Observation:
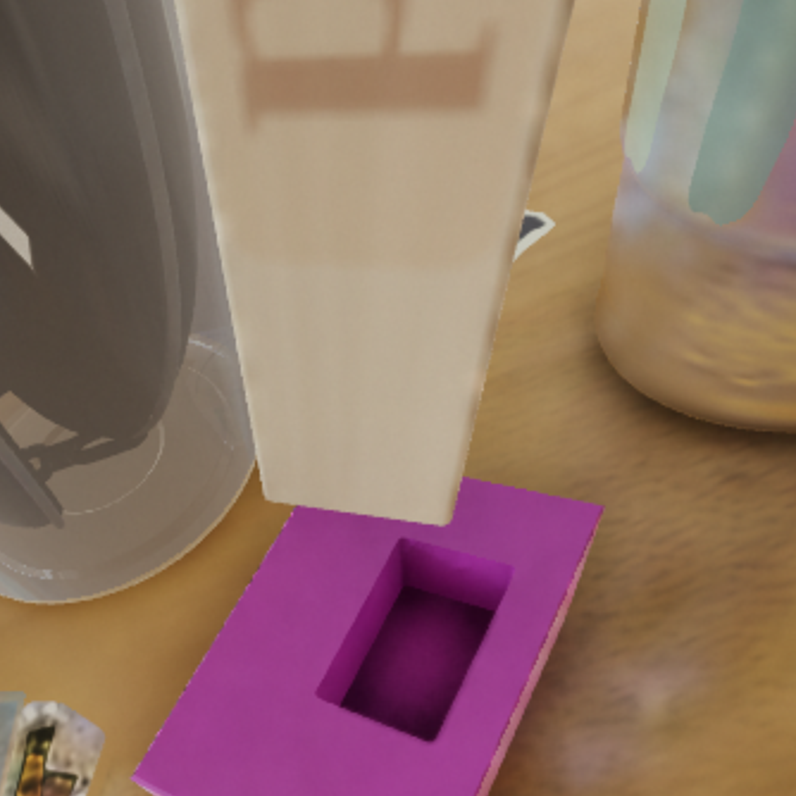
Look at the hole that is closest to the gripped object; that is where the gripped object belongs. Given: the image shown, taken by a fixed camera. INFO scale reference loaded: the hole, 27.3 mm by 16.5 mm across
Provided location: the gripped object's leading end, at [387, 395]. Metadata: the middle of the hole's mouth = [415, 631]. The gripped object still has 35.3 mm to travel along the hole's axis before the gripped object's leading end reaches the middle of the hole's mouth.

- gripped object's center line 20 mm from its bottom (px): [409, 84]
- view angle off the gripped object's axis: 48.4 degrees
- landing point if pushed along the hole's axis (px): [404, 618]
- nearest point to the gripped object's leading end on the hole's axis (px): [404, 412]
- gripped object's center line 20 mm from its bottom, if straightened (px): [364, 88]
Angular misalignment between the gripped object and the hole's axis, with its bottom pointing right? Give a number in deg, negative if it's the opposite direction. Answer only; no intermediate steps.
-6.9
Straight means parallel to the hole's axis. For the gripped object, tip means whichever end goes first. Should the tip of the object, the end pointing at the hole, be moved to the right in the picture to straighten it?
Yes
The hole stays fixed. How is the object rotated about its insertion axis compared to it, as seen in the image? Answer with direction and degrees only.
counterclockwise 12.5 degrees
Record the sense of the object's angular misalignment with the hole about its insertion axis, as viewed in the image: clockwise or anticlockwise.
anticlockwise
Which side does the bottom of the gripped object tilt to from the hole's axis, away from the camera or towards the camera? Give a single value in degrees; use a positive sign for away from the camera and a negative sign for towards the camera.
2.0
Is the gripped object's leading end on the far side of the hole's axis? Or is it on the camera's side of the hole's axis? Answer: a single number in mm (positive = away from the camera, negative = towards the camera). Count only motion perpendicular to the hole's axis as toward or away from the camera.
2.2
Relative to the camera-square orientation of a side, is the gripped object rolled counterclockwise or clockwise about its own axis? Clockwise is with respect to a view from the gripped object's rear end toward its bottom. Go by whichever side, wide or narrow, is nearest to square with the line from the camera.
clockwise
